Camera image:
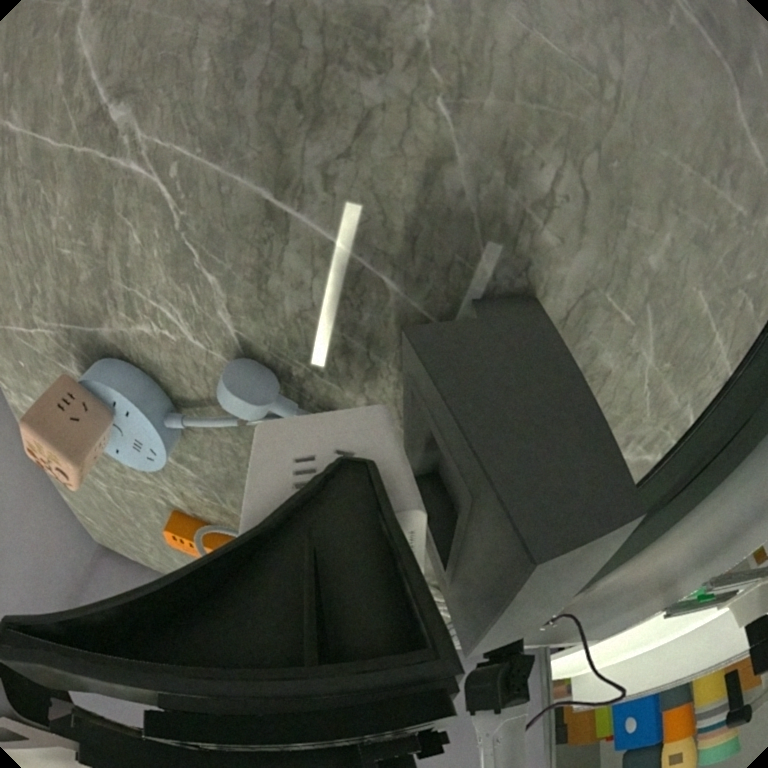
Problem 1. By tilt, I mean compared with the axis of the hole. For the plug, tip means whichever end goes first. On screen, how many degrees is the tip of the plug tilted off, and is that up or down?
2°, down
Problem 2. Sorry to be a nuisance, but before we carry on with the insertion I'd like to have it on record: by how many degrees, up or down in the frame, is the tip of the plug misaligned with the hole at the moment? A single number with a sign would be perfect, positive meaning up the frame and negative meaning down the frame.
-2°
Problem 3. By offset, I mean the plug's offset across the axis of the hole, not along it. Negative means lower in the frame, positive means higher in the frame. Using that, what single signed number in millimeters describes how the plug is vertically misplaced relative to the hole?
-3.8 mm
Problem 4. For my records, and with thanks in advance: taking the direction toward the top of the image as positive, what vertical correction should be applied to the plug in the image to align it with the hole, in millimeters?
+3.8 mm
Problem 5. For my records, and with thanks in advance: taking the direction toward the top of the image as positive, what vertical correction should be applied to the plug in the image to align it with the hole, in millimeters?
+3.8 mm
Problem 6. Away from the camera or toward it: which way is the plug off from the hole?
toward
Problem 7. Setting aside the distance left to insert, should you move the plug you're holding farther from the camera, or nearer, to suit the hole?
Farther
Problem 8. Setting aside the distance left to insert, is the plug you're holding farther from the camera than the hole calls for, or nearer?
Nearer
